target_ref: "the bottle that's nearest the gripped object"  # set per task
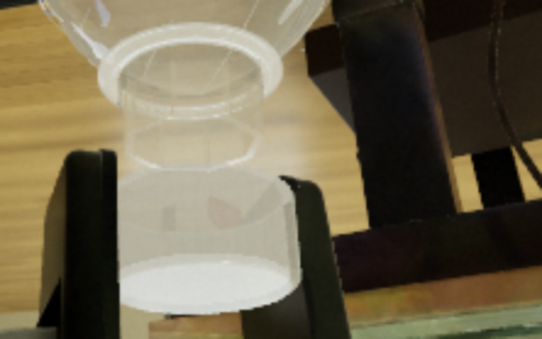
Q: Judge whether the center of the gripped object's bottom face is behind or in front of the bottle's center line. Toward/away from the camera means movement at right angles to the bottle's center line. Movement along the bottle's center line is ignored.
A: In front

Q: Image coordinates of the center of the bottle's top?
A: (191,145)

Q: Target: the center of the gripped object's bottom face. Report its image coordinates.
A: (196,203)

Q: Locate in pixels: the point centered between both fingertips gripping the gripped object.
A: (181,190)

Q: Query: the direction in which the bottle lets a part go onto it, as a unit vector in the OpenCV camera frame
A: [-0.01, -0.91, 0.42]

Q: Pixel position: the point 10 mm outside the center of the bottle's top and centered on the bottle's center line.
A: (194,201)

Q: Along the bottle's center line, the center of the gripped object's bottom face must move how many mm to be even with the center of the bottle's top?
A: 13 mm

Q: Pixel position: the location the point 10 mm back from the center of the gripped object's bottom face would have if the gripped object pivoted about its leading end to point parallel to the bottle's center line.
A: (198,268)

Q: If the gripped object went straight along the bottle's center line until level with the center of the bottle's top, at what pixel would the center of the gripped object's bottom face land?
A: (192,127)
